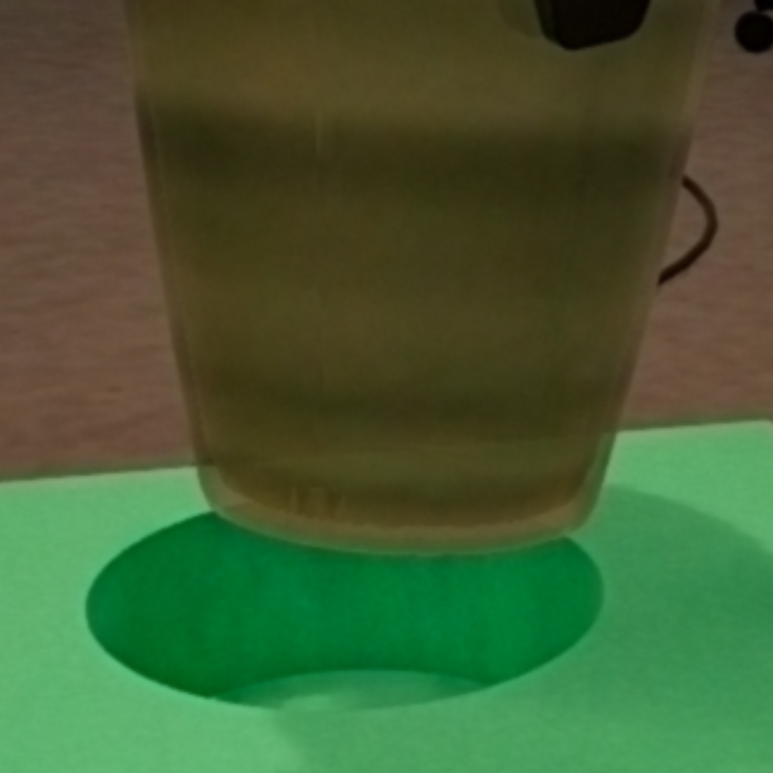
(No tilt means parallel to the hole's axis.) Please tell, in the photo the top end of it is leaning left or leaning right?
right

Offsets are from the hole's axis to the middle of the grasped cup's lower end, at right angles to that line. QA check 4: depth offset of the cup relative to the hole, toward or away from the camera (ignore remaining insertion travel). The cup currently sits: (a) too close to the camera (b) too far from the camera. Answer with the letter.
b

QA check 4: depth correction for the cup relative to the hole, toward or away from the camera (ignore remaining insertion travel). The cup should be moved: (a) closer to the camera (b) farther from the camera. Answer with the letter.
a

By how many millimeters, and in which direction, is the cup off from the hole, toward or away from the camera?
8.2 mm away from the camera

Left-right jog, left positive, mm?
7.4 mm

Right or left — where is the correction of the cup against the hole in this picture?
Left

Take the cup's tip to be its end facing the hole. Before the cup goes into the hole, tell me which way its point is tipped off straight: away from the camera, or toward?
Toward
